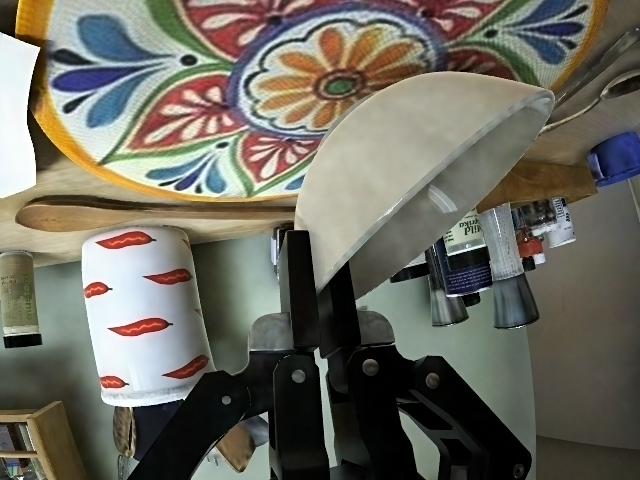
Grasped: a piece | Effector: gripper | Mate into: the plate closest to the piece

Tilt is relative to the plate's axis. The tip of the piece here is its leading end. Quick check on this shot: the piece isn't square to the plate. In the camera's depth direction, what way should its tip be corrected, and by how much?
Toward the camera, 5°
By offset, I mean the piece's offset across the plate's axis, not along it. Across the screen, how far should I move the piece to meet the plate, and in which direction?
6.3 mm to the left
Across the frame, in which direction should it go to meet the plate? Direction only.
left
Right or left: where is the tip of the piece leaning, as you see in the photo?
left
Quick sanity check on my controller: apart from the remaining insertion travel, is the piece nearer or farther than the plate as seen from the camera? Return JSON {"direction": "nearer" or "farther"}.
{"direction": "farther"}
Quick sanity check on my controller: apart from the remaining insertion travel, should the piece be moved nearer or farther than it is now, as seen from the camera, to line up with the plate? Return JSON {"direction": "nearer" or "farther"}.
{"direction": "nearer"}
